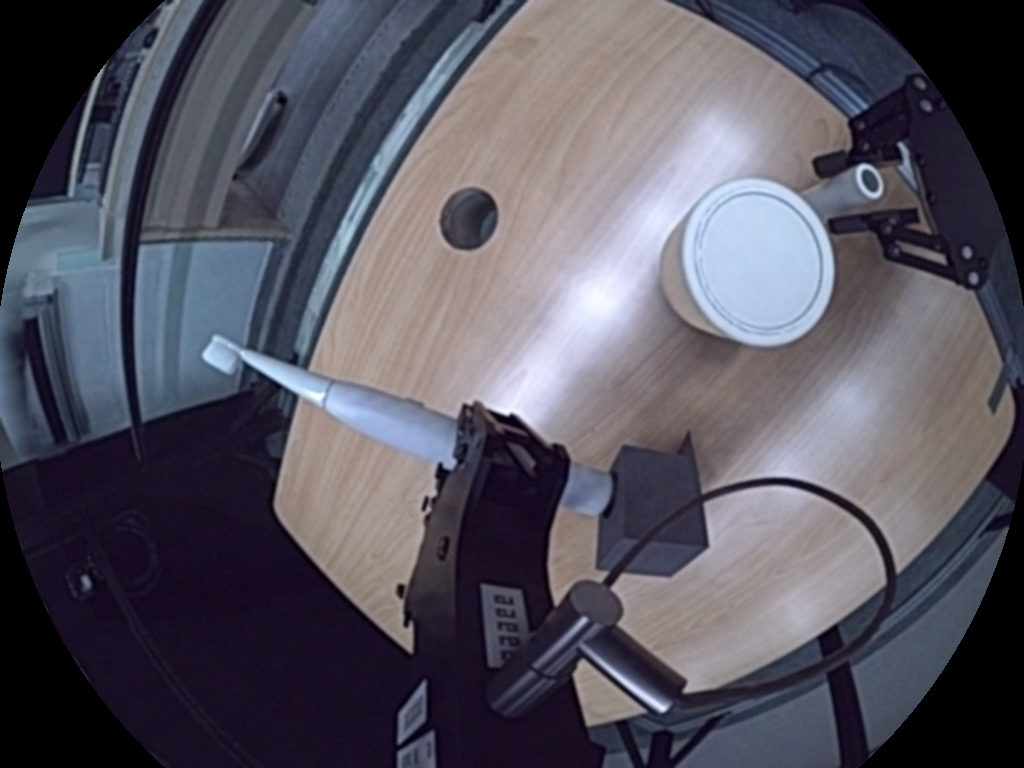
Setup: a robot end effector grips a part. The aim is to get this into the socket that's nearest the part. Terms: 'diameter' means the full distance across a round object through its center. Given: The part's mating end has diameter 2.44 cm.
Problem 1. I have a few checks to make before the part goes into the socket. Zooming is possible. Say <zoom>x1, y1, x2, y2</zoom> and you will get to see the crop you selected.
<zoom>560, 460, 660, 560</zoom>
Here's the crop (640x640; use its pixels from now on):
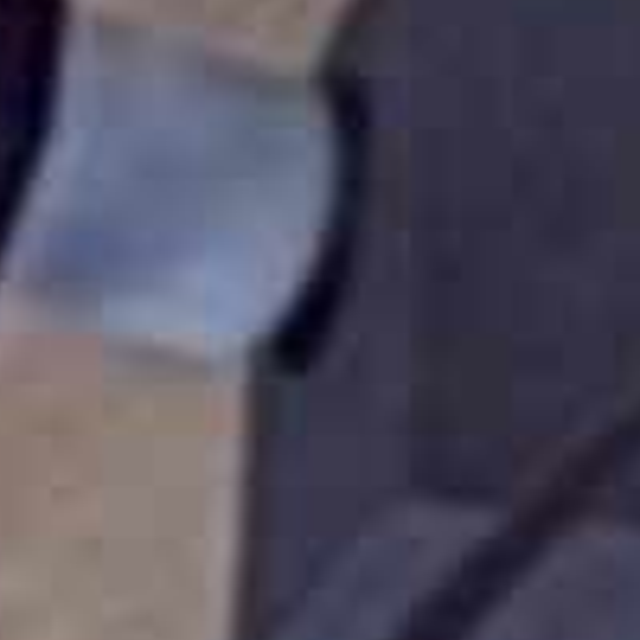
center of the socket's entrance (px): [321, 225]
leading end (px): [260, 217]
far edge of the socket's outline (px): [283, 219]
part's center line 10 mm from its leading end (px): [155, 185]
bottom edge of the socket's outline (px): [289, 378]
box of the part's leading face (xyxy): [183, 77, 343, 357]
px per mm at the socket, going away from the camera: 3.1
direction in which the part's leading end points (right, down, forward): [0.92, 0.36, 0.15]
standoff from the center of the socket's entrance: 6 mm
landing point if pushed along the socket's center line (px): [332, 229]
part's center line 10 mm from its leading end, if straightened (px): [143, 195]
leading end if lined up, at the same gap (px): [249, 212]

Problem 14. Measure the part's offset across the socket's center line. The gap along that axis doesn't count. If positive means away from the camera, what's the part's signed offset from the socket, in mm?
-4 mm

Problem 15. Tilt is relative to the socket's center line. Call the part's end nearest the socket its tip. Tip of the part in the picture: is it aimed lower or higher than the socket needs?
lower

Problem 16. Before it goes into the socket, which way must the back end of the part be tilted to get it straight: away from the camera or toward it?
The back end must be tilted 15° away from the camera.
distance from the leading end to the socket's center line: 4 mm
